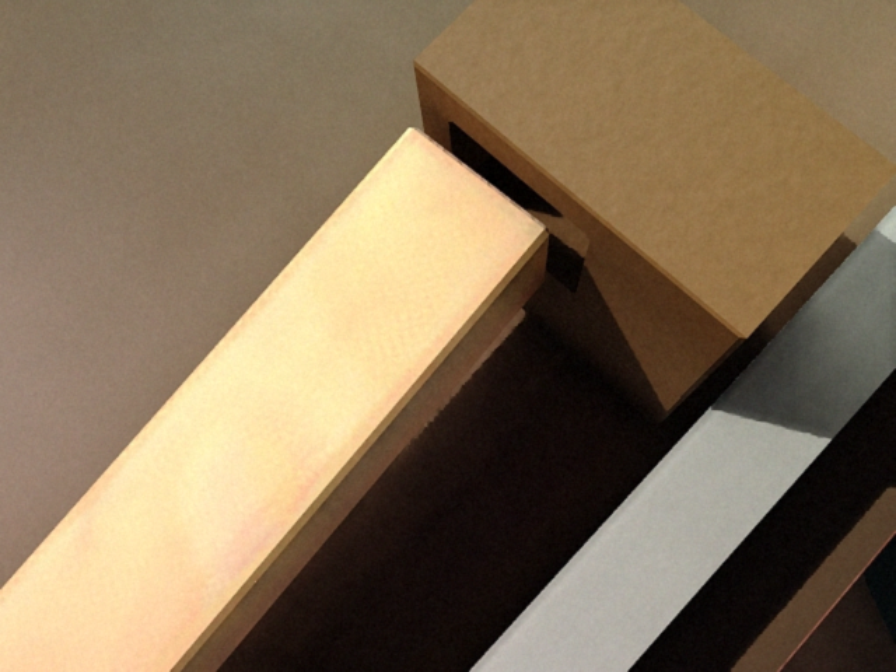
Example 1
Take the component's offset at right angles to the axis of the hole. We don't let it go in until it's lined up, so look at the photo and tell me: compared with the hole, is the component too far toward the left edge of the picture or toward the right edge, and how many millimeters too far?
Toward the left edge, 5.6 mm
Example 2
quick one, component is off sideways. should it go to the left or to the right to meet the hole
to the right
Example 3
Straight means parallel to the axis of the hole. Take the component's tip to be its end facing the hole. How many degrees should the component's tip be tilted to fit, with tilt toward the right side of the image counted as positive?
3.7°
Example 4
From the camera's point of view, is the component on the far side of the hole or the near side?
The far side
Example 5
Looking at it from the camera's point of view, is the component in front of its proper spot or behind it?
behind
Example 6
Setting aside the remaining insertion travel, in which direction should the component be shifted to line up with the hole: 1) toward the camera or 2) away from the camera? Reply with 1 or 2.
1
